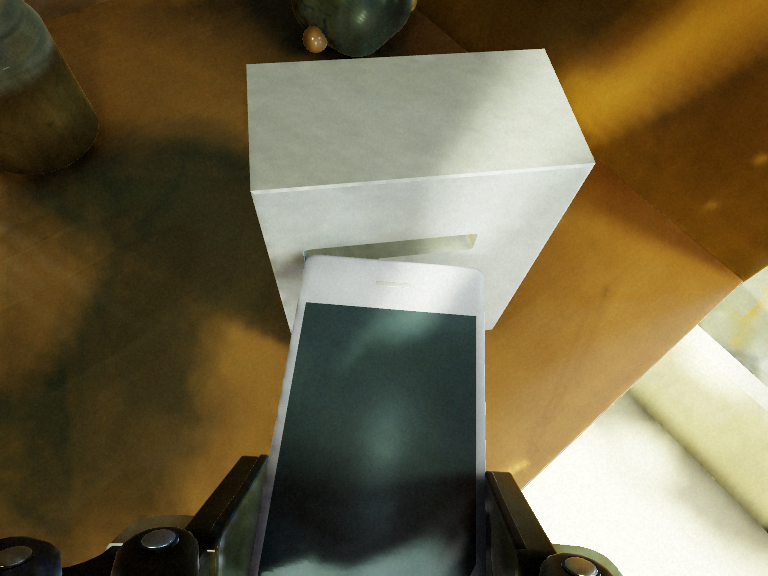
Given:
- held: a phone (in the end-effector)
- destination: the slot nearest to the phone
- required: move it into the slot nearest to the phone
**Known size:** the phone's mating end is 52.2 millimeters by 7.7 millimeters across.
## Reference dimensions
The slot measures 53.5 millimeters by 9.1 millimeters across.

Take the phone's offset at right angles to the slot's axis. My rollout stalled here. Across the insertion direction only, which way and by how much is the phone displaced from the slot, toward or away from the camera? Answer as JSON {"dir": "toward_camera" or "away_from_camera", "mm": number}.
{"dir": "toward_camera", "mm": 2}
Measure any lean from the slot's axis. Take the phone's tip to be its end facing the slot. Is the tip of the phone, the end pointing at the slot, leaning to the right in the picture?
Yes
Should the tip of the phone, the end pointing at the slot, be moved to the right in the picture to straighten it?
No
